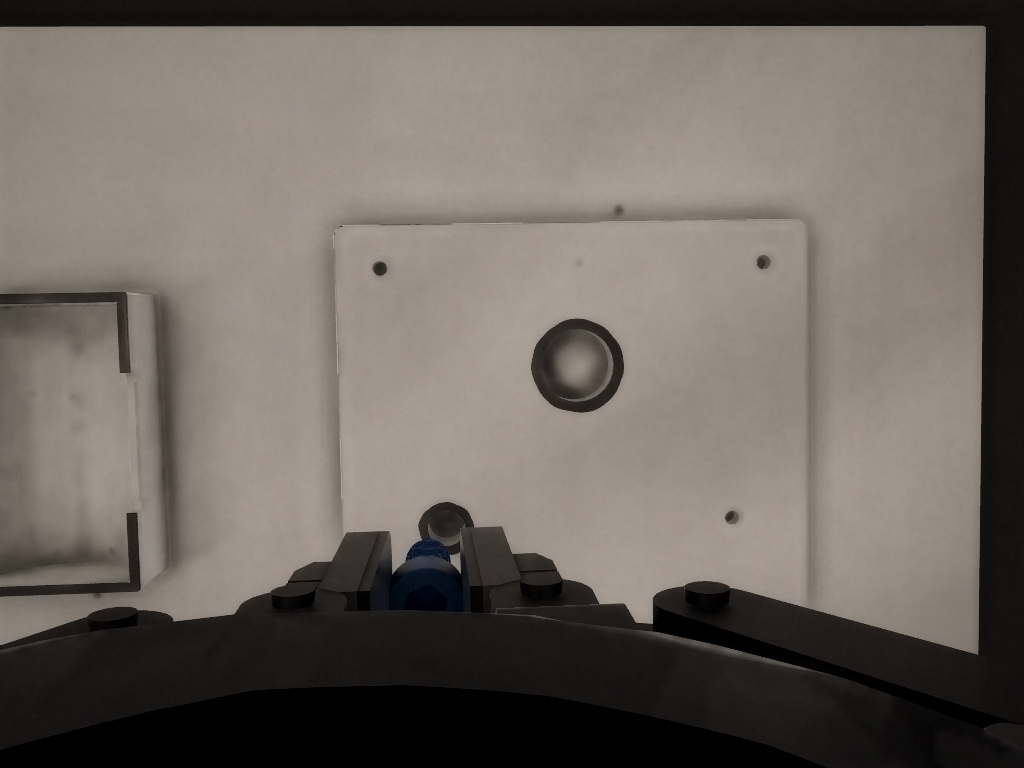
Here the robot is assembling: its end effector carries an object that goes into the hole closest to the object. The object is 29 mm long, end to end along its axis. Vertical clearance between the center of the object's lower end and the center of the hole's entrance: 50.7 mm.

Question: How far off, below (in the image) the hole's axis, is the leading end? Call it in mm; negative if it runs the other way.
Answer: -5
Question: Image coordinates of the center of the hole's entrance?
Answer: (446, 528)
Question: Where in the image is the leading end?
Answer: (428, 560)
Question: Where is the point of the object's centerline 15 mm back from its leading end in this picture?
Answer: (427, 583)
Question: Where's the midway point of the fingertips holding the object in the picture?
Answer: (426, 604)
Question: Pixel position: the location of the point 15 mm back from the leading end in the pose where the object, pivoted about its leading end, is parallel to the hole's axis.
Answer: (426, 583)
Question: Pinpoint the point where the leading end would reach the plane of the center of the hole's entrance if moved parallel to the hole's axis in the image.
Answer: (433, 507)
